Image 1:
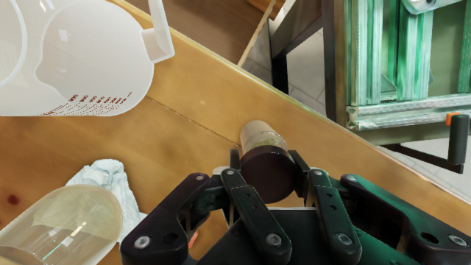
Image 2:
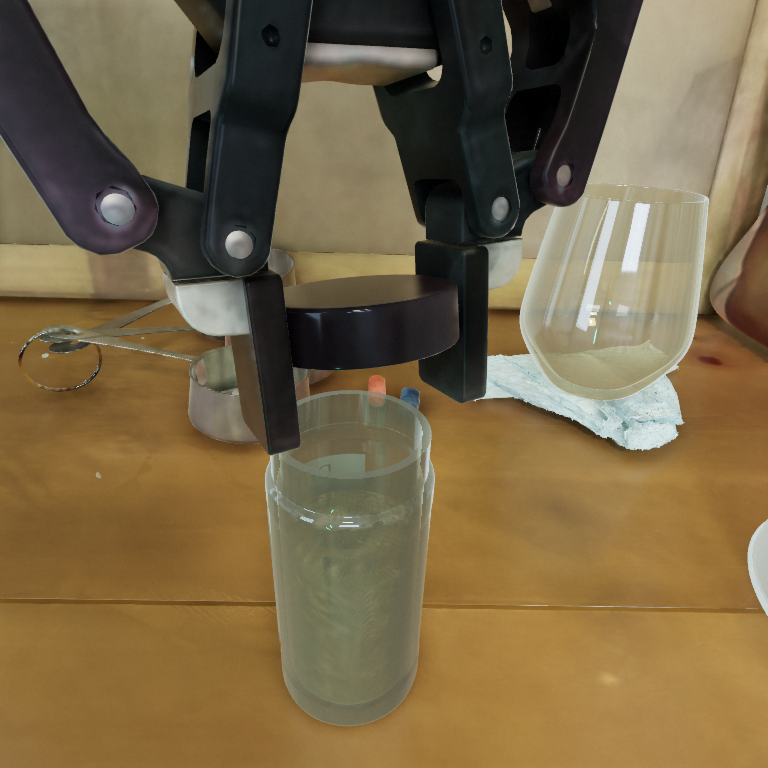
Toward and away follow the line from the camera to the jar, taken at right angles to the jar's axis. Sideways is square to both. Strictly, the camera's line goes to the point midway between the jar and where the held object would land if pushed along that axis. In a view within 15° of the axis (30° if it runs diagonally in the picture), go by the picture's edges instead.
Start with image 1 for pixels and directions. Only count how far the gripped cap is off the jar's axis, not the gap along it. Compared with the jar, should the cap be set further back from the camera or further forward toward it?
Further forward
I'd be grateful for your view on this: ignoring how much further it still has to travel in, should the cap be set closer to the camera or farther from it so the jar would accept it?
closer
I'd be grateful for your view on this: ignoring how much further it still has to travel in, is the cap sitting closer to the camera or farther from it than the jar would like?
farther
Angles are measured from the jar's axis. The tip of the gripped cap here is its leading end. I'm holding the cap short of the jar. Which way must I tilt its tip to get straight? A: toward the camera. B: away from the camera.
B
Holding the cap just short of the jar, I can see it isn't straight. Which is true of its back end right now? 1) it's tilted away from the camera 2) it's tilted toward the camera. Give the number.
1
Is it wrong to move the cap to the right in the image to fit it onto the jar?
No
